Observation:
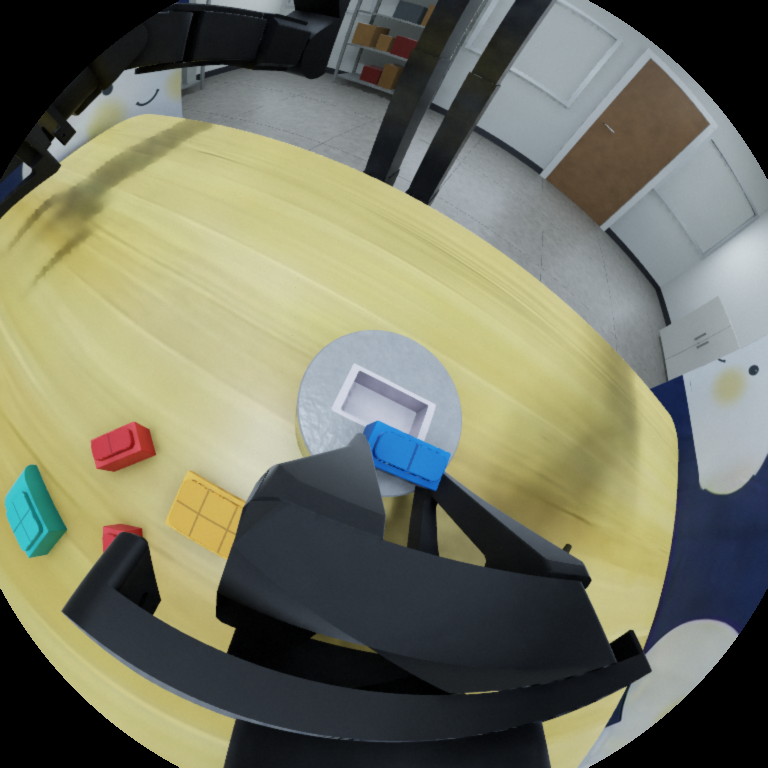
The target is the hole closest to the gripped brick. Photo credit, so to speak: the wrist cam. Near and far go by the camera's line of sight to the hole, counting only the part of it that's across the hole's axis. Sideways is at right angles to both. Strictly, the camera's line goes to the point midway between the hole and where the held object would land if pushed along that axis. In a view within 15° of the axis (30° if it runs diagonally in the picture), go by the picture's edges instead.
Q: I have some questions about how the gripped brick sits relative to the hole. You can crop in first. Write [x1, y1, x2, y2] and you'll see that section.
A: [230, 300, 540, 610]
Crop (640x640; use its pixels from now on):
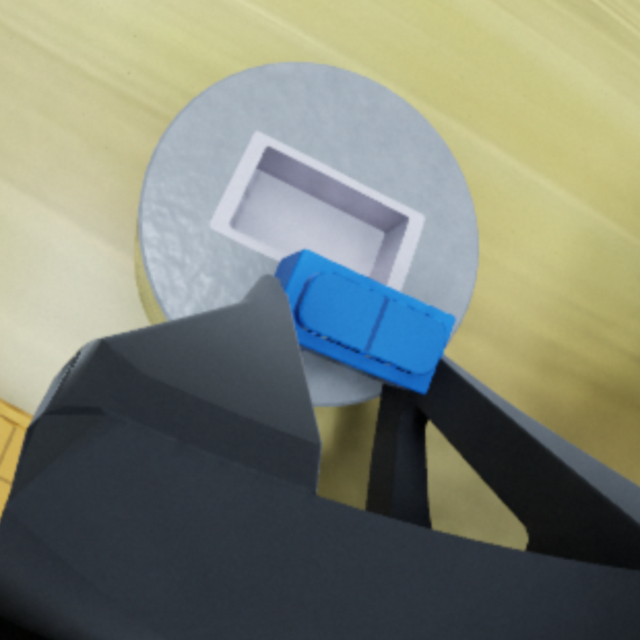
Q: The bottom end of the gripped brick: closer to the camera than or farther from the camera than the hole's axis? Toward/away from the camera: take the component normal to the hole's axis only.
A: Closer
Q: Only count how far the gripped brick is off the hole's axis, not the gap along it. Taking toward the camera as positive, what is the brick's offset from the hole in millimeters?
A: 10.5 mm
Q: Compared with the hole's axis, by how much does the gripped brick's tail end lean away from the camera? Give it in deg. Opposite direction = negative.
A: -6
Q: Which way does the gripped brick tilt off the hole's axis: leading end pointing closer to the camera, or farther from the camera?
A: Farther
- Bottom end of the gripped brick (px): [336, 323]
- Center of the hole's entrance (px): [323, 221]
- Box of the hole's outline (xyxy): [227, 144, 410, 299]
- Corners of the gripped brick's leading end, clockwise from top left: [281, 256], [416, 317], [389, 385], [250, 327]
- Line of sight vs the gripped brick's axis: 16 degrees
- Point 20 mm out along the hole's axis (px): [357, 194]
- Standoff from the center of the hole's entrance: 0.0039 m
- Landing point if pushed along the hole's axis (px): [330, 325]
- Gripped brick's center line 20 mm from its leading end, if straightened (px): [375, 310]
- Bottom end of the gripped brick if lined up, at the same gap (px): [329, 217]
